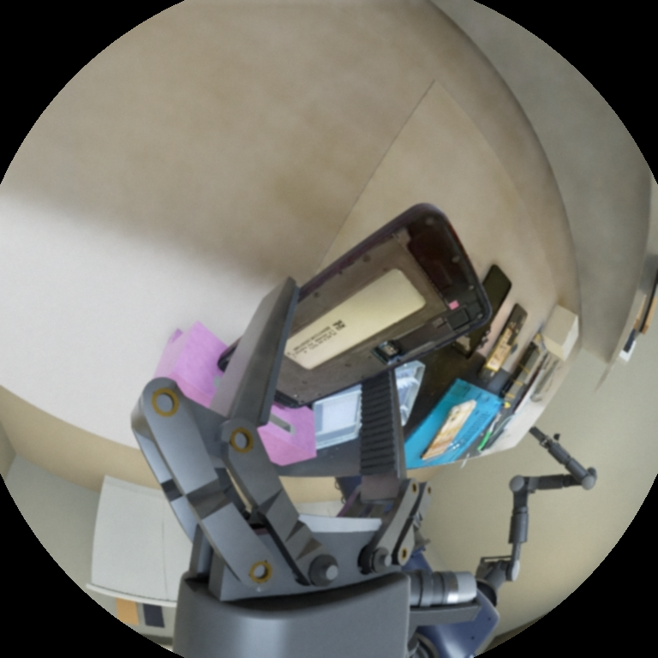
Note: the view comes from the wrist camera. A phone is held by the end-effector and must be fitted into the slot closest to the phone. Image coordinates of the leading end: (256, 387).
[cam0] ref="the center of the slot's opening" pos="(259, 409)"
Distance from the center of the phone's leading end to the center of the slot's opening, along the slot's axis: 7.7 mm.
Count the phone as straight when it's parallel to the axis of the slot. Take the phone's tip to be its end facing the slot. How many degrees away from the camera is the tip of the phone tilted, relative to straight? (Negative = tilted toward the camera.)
13.5°
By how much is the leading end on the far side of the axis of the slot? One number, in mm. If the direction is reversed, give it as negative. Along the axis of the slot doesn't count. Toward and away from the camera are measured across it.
-0.6
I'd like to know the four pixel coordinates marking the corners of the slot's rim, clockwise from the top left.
(222, 379), (290, 424), (290, 433), (219, 389)
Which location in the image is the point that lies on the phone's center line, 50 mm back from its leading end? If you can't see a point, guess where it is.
(304, 360)
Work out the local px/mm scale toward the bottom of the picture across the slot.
1.4
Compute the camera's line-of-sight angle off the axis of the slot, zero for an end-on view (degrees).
50.0 degrees
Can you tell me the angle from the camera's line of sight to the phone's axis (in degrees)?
38.4 degrees
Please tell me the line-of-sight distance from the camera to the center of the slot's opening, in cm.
18.3 cm
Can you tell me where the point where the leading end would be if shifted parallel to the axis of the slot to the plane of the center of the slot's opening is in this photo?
(249, 390)
